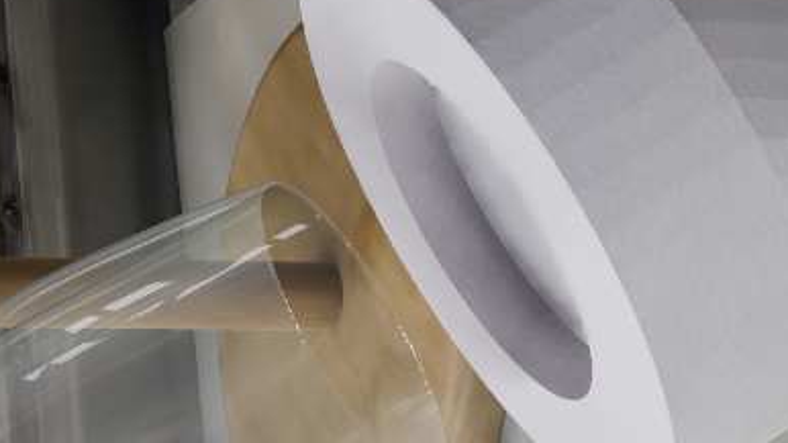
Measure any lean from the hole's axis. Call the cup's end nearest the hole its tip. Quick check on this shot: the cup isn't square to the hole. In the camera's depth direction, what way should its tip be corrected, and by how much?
Toward the camera, 2°
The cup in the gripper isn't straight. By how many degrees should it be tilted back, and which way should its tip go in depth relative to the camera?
2°, tip toward the camera
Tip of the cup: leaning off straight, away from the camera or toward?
Away
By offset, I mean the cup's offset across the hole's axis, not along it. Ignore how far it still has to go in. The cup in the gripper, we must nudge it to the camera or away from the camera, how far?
To the camera, 12.4 mm.
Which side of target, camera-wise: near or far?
Far.
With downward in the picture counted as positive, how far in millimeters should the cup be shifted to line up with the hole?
-4.7 mm
